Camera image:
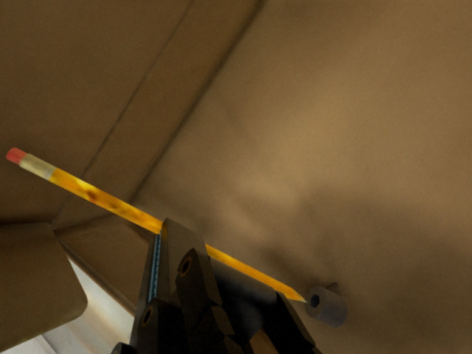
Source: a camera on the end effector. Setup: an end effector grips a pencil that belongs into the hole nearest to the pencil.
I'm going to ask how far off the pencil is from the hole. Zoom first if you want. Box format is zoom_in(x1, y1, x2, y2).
zoom_in(250, 254, 350, 354)
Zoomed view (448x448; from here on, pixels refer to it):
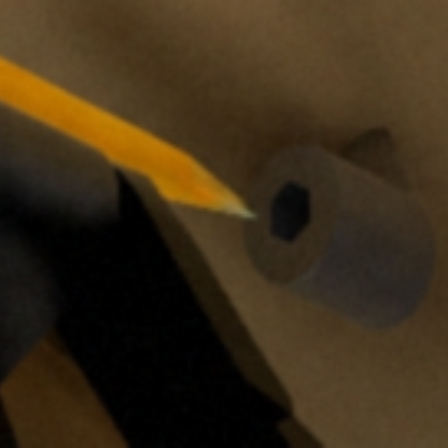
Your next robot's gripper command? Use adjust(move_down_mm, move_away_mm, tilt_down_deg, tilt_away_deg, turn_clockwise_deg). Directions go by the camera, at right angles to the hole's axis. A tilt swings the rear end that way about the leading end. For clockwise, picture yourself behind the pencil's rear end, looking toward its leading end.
adjust(-3.0, 3.0, 0, 7, 0)
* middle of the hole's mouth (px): (290, 211)
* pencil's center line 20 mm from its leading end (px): (165, 170)
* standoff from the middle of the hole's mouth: 7.7 mm
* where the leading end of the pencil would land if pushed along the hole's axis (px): (295, 235)
